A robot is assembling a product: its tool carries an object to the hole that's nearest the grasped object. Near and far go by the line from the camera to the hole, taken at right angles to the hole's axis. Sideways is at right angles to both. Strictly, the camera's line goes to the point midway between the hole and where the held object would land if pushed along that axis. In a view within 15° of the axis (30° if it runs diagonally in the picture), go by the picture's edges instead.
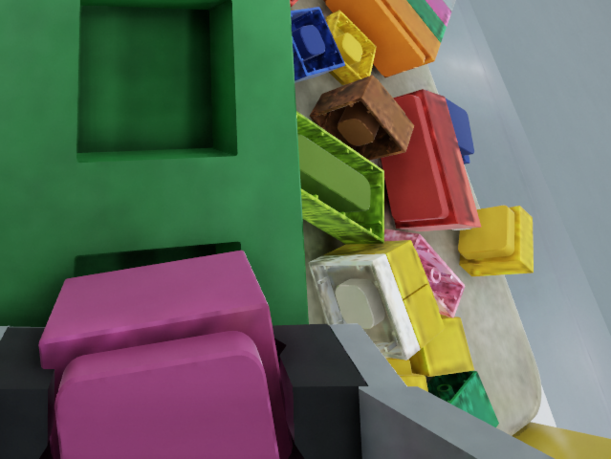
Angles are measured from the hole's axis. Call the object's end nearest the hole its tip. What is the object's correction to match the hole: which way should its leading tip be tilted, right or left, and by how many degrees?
Left, 13.9 degrees
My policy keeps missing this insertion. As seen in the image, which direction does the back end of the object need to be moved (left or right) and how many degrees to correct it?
Right, 13.9 degrees
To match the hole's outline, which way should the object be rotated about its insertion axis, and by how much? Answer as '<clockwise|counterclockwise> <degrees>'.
clockwise 8.8
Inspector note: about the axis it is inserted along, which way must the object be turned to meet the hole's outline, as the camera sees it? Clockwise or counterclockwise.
clockwise
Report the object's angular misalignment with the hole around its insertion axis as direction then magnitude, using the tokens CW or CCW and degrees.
CCW 8.8
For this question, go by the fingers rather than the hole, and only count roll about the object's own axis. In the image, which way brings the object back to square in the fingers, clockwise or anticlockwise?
clockwise
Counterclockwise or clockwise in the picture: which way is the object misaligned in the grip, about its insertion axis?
counterclockwise
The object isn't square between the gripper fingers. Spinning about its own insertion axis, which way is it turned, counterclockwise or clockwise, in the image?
counterclockwise
